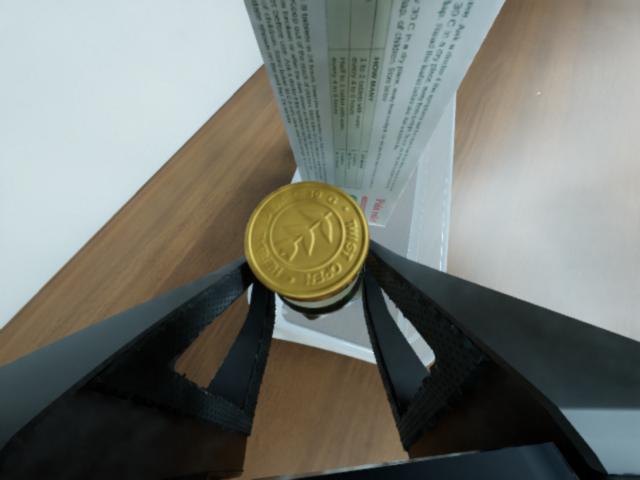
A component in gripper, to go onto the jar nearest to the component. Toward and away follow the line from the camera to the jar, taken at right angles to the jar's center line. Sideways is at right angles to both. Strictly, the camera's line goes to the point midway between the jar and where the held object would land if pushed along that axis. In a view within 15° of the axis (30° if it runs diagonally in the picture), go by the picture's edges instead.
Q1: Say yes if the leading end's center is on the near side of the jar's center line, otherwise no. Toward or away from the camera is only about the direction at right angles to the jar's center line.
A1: no

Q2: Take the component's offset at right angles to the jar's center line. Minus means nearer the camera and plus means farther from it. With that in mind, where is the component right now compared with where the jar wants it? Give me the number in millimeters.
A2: +4.0 mm
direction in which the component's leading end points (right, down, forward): [0.06, 0.34, 0.94]
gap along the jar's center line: 5.0 mm
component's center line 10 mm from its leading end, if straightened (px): [304, 231]

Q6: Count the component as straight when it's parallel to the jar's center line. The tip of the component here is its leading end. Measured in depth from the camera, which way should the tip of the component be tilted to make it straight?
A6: Toward the camera
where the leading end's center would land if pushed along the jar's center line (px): [311, 248]
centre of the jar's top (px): [313, 257]
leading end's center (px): [309, 243]
